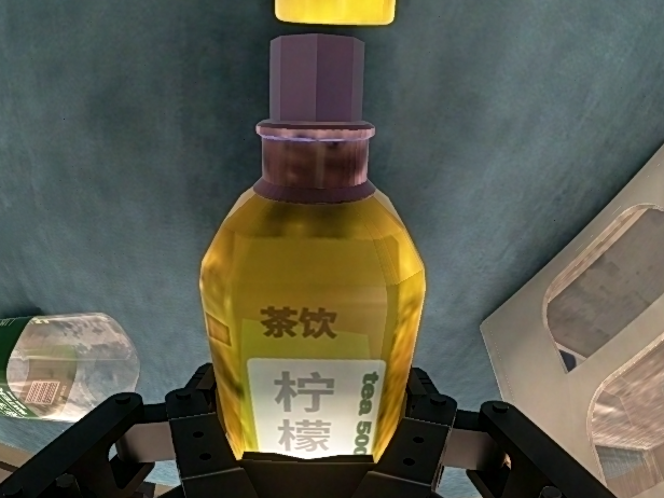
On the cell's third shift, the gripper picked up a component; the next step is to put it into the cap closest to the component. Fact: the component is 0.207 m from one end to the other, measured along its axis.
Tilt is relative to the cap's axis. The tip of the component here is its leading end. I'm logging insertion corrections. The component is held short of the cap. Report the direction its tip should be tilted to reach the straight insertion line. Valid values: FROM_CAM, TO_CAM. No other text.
TO_CAM

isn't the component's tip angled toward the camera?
no

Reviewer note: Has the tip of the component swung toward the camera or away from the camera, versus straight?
The tip has swung 15° away from the camera.

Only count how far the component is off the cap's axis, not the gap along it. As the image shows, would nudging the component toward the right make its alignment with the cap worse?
No

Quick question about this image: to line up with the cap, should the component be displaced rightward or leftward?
It should be displaced rightward.
